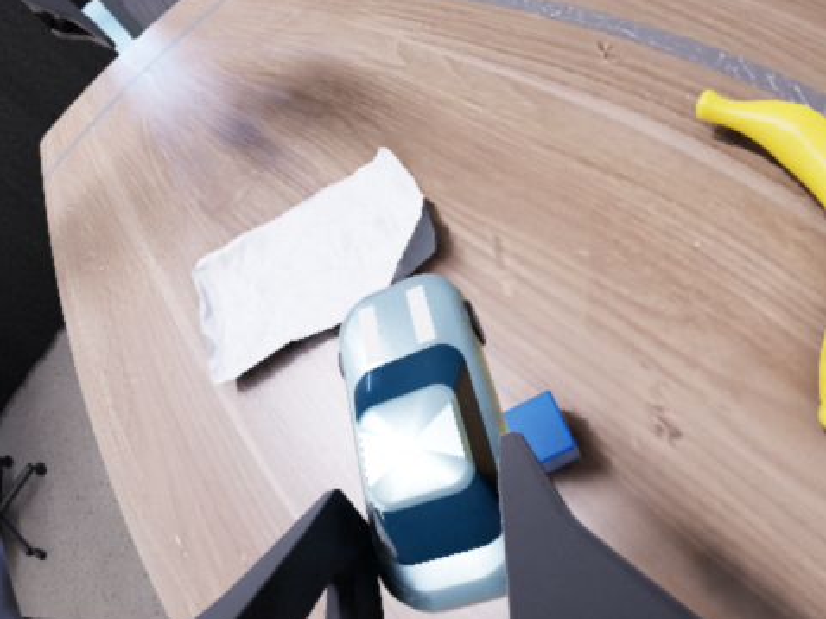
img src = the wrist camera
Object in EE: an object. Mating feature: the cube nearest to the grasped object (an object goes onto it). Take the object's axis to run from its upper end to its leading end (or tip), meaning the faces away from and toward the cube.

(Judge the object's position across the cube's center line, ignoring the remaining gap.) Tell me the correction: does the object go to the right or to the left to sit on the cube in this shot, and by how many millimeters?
To the right, 8.2 millimeters

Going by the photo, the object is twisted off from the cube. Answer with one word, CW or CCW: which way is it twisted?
CW

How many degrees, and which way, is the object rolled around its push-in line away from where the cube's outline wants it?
7° clockwise.

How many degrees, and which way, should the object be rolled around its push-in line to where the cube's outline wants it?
7° counterclockwise.

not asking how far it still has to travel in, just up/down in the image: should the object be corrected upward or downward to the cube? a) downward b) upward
b

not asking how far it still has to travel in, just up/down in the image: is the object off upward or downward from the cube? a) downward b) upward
a
